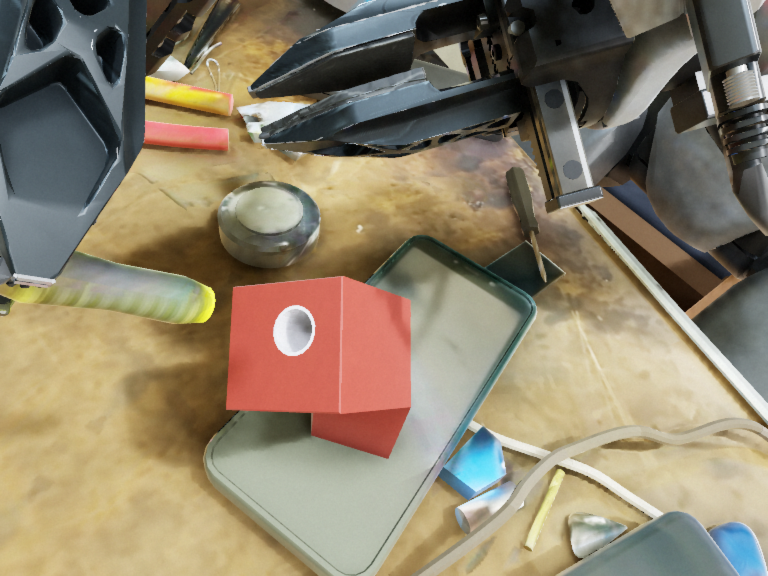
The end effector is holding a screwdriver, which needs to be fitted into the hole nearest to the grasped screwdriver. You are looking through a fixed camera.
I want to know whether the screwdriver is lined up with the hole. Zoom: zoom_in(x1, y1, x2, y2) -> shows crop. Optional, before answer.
zoom_in(30, 140, 360, 470)
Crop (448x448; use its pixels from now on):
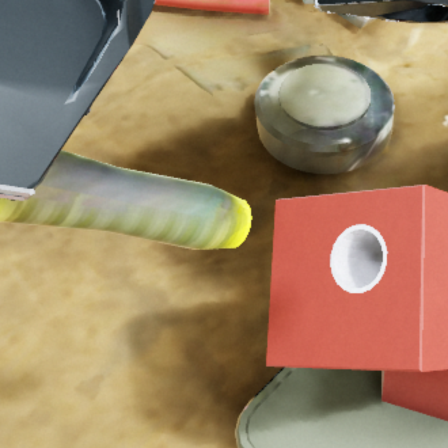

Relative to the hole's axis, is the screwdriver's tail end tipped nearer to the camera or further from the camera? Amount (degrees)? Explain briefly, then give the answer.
Leading end at [236, 223]
20 mm back along its center line: [112, 199]
If it were straight, that would be at [127, 204]
The difference has a component of 17.9 px further from the camera
At about 4.7 px/mm, that's 17.9 / 4.7 = 3.8 mm
Its tail end leans asin(3.8 / 20) = 11° that way, so its leading end points nearer to the camera
Answer: further, 11°

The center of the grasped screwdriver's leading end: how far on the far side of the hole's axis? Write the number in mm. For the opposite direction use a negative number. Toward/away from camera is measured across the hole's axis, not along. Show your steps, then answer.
Leading end at [236, 223], hole at [358, 258]
Gap along the axis ≈ 31.5 mm
Pushed straight in, it lands at [353, 244]
Its miss has a component of 7.6 px further from the camera
Scale that way ≈ 4.04 px/mm
Offset = 7.6 / 4.04 = 1.9 mm
Answer: +1.9

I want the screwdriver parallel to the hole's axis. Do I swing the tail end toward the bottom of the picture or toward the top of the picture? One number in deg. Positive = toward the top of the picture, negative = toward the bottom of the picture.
-1
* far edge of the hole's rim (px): [334, 254]
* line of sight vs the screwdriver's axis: 57°
